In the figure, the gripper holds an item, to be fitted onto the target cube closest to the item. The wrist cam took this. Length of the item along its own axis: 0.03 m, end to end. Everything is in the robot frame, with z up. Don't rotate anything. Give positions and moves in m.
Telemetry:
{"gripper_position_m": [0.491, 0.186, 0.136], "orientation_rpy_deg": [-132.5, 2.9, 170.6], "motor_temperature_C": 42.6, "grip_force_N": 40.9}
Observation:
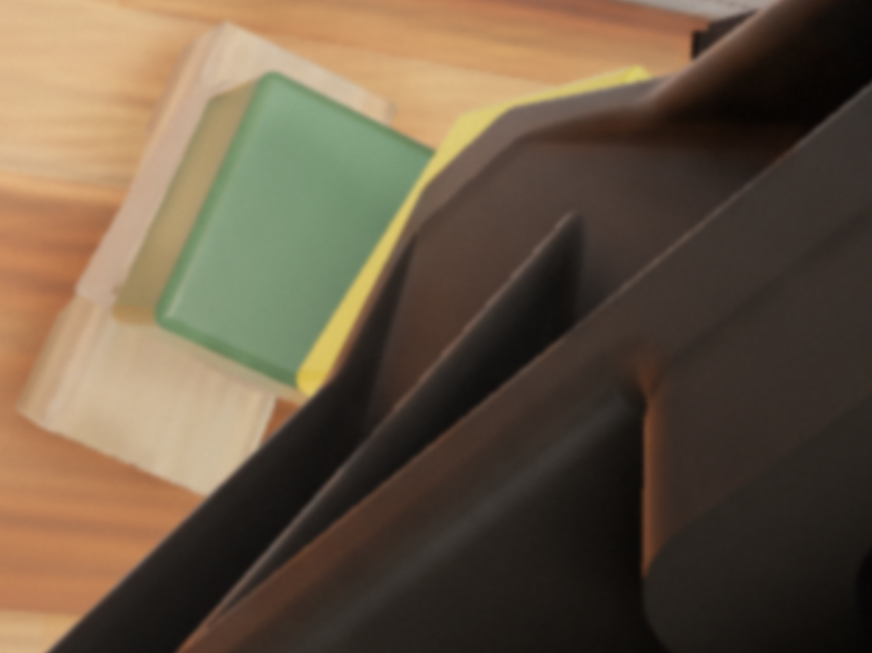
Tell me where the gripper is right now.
[0.491, 0.186, 0.136]
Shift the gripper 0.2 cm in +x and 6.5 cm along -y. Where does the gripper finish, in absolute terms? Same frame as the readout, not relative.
[0.493, 0.121, 0.136]
